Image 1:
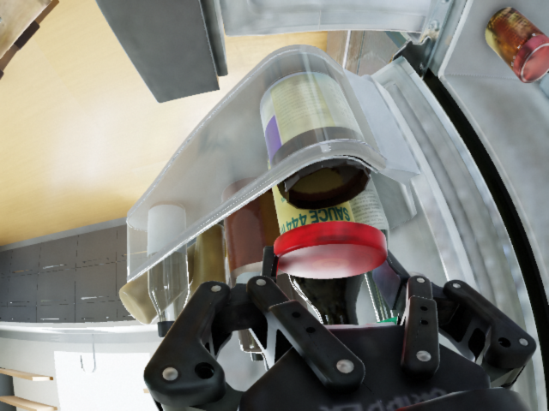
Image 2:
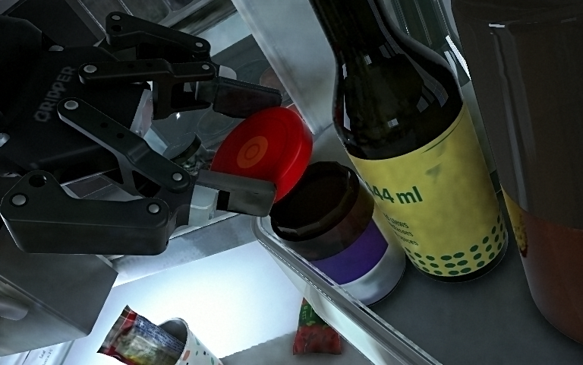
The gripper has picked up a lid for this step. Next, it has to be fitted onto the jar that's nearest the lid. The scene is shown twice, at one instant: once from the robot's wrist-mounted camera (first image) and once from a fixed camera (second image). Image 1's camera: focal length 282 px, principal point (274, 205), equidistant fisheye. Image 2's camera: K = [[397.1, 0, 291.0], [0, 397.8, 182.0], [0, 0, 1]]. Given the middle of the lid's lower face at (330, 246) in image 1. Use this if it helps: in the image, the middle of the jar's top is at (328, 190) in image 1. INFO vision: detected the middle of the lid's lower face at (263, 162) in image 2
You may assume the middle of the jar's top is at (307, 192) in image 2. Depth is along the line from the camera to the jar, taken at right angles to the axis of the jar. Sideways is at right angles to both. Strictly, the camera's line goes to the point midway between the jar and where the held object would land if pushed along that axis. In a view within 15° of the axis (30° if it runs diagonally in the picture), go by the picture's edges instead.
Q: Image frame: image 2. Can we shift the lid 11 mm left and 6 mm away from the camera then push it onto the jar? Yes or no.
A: No. That move goes the wrong way. Tilt the lid's tail end 9 degrees right and 9 degrees away from the camera, pivoting on its leading end. Shift the lid 11 mm right and 6 mm away from the camera. Then guide it straight on.
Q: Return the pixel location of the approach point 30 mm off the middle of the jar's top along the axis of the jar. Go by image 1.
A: (341, 232)
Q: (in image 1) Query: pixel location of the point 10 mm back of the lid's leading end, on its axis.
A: (330, 262)
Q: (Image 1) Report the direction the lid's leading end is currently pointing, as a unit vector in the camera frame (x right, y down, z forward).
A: [0.03, -0.86, 0.50]
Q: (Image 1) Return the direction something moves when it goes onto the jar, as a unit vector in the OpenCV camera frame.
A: [-0.17, -0.88, 0.44]
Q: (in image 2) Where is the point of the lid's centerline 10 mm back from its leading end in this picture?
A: (253, 152)
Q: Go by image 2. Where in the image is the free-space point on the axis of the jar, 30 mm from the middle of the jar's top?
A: (284, 158)
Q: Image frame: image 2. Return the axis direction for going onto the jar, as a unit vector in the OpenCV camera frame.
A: [0.48, 0.68, 0.55]
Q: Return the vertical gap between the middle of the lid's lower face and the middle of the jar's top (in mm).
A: 39 mm
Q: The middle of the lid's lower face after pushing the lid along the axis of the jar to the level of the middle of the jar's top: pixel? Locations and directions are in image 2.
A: (296, 207)
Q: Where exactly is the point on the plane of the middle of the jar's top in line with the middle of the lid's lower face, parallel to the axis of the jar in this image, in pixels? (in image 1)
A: (314, 187)
